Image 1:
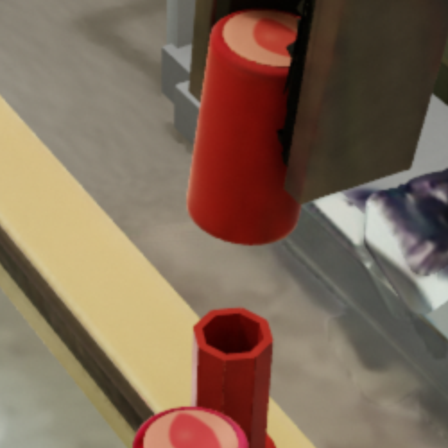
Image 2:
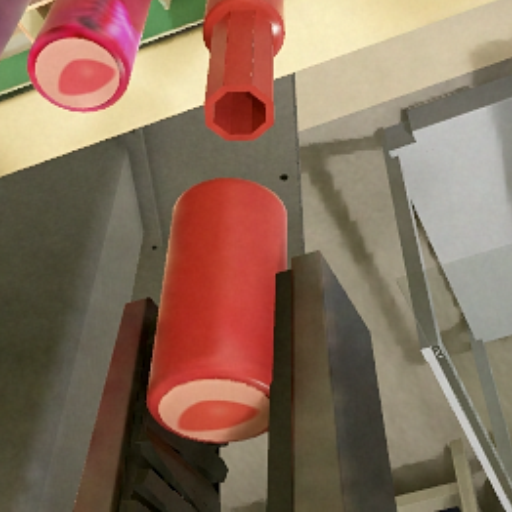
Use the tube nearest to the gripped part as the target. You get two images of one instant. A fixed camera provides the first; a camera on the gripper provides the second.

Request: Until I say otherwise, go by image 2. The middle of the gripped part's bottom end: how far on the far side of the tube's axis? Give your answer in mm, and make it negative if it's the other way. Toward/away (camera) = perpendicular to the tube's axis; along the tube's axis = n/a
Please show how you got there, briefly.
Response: Image 2: leading end at (230, 215), tube at (239, 113)
Image 1: leading end at (242, 210), tube at (233, 333)
Let g be the gap along the axis, d the offset away from image 2's camera, and s the offset to the right in image 2
s ≈ -0.5 mm
In image 2 it looks 15.1 mm out along the axis: 0.59 g + 0.81 d = 15.1
In image 1 it looks 0.5 mm across the axis (right is positive): 0.99 d - 0.11 s = 0.5
Solving: g = 25.0 mm, d = 0.4 mm
Answer: 0.4
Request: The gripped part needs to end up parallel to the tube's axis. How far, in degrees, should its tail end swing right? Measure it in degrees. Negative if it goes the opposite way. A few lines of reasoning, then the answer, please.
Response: Leading end at (230, 215)
30 mm back along its center line: (216, 410)
If it were straight, that would be at (219, 395)
The difference has a component of 1.4 px left
At about 8.48 px/mm, that's 1.4 / 8.48 = 0.2 mm
Its tail end leans asin(0.2 / 30) = 0° that way
Answer: 0
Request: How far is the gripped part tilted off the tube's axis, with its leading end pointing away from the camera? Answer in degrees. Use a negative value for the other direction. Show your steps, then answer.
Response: If it were straight, the gripped part would be seen about 43° from end-on
It's seen about 49° from end-on
Its tail end leans 49 - 43 = 6° away from the camera, so its leading end points towards the camera
Answer: -6
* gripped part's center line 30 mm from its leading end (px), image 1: (272, 39)
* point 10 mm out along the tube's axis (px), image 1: (235, 285)
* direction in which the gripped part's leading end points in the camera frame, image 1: [-0.14, 0.73, 0.67]
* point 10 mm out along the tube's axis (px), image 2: (237, 149)
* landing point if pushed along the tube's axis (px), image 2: (236, 115)
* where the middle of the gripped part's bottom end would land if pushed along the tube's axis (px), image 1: (236, 335)
